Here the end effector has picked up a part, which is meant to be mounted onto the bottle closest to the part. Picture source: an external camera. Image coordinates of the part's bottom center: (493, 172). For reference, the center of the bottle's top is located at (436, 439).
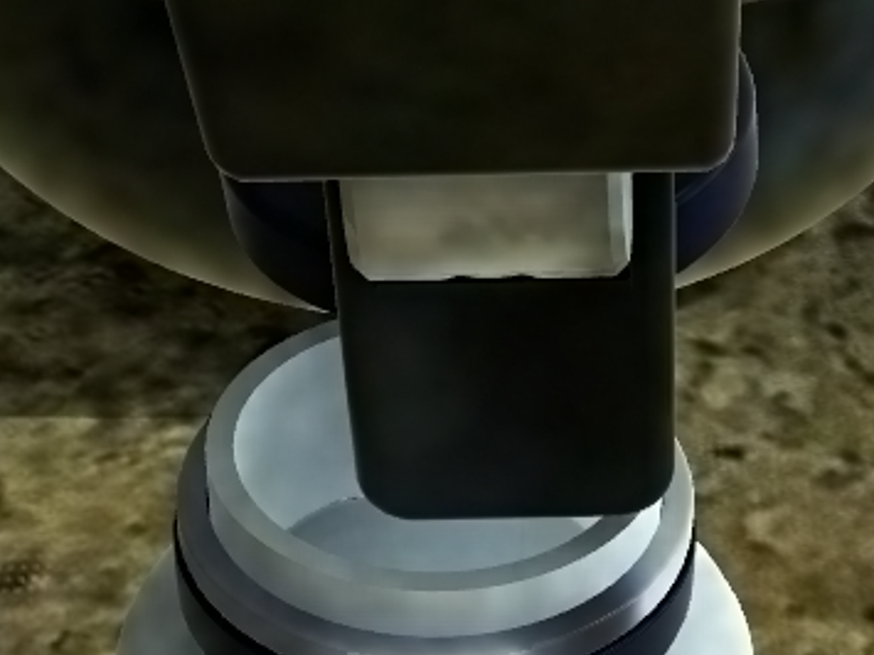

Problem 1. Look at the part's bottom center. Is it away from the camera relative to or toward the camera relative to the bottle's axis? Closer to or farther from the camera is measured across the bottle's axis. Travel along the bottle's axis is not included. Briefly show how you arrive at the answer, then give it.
Bottom at (493, 172), bottle at (436, 439)
Gap along the axis ≈ 13.8 mm
Pushed straight on, it lands at (491, 326)
Its miss has a component of 113.6 px away from the camera
Scale that way ≈ 8.18 px/mm
Offset = 113.6 / 8.18 = 13.9 mm
So: Away
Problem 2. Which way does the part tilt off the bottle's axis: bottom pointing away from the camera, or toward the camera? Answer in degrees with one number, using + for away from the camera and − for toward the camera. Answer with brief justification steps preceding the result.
If it were straight, the part would be seen about 57° from end-on
It's seen about 56° from end-on
Its back end leans 57 - 56 = 1° toward the camera, so its bottom points away from the camera
So: 1
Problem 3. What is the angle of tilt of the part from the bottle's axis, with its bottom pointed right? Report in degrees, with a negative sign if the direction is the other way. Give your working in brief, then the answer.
Bottom at (493, 172)
10 mm back along its center line: (477, 54)
If it were straight, that would be at (494, 52)
The difference has a component of 16.7 px left
At about 14.26 px/mm, that's 16.7 / 14.26 = 1.2 mm
Its back end leans asin(1.2 / 10) = 7° that way, so its bottom points right
So: 7
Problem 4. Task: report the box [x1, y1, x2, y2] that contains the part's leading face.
[229, 31, 757, 336]
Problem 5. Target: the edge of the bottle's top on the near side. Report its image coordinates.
(433, 593)
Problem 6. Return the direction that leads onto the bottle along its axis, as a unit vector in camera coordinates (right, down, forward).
[-0.05, 0.75, 0.66]
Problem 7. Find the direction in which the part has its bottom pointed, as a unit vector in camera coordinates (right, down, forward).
[0.07, 0.73, 0.68]
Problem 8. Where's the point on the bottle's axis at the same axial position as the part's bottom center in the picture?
(435, 282)
